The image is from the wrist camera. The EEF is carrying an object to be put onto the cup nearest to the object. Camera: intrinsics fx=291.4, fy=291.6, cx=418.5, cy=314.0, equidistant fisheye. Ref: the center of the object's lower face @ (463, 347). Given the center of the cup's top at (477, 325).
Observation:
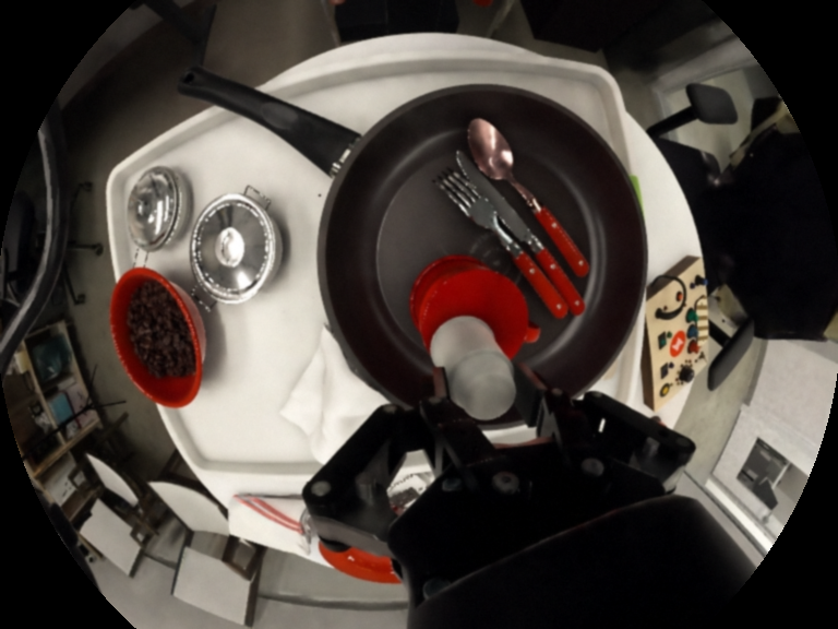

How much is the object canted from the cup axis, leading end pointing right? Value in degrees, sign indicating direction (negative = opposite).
0

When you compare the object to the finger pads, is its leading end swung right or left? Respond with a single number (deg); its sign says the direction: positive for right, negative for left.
-3

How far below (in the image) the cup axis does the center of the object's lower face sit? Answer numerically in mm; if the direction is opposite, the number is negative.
14.1

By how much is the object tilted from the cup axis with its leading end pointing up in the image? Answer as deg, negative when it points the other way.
1
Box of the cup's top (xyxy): [421, 269, 528, 376]
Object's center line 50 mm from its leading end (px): (480, 380)
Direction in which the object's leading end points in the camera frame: [-0.06, -0.26, 0.96]
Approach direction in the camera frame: [-0.06, -0.25, 0.97]
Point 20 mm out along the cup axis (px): (485, 334)
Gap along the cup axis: 5.4 mm
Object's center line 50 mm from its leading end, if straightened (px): (481, 379)
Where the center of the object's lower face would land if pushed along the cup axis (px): (461, 344)
